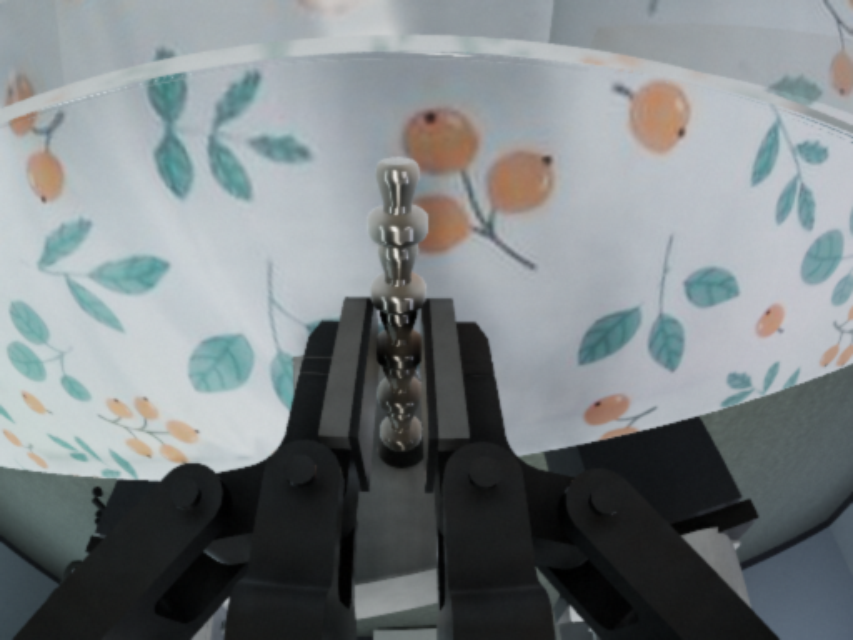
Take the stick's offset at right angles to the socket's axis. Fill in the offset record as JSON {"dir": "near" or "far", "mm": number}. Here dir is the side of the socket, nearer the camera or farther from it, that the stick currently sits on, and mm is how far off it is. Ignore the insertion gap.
{"dir": "far", "mm": 1.5}
